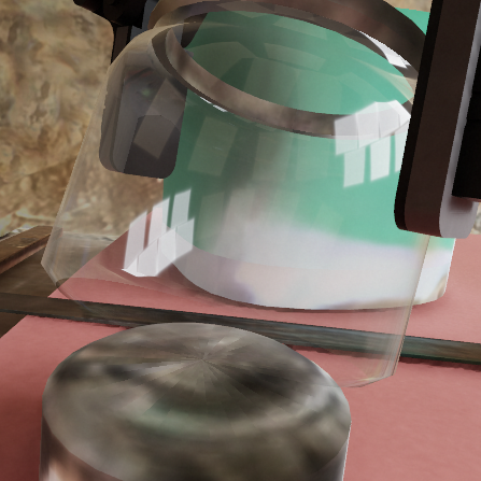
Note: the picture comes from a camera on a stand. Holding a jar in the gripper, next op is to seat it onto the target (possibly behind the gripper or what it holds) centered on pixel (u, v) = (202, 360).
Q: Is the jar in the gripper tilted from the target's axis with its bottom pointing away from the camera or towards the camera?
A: towards
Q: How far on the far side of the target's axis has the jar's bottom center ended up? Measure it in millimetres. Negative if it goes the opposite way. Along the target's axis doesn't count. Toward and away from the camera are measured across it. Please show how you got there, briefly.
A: Bottom at (212, 323), target at (202, 360)
Gap along the axis ≈ 11.9 mm
Pushed straight on, it lands at (207, 374)
Its miss has a component of 13.2 px towards the camera
Scale that way ≈ 2.08 px/mm
Offset = 13.2 / 2.08 = 6.3 mm
Answer: -6.3
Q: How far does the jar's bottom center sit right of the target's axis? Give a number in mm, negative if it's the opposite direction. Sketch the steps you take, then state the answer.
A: Bottom at (212, 323), target at (202, 360)
Gap along the axis ≈ 11.9 mm
Pushed straight on, it lands at (207, 374)
Its miss has a component of 6.3 px right
Scale that way ≈ 4.34 px/mm
Offset = 6.3 / 4.34 = 1.5 mm
Answer: 1.5
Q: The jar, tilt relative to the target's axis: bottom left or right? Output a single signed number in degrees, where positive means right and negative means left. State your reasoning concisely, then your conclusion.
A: Bottom at (212, 323)
50 mm back along its center line: (275, 112)
If it were straight, that would be at (234, 91)
The difference has a component of 46.0 px right
At about 4.57 px/mm, that's 46.0 / 4.57 = 10.1 mm
Its top leans asin(10.1 / 50) = 12° that way, so its bottom points left
Answer: -12
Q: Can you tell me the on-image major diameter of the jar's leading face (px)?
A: 347 px
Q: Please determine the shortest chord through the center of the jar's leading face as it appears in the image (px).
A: 53 px
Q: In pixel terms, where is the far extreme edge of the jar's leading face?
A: (207, 304)
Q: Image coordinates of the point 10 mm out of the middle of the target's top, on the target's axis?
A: (206, 320)
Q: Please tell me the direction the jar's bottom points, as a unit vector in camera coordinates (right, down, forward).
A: [-0.29, 0.95, -0.10]
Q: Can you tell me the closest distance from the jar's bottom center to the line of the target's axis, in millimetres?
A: 6.5 mm
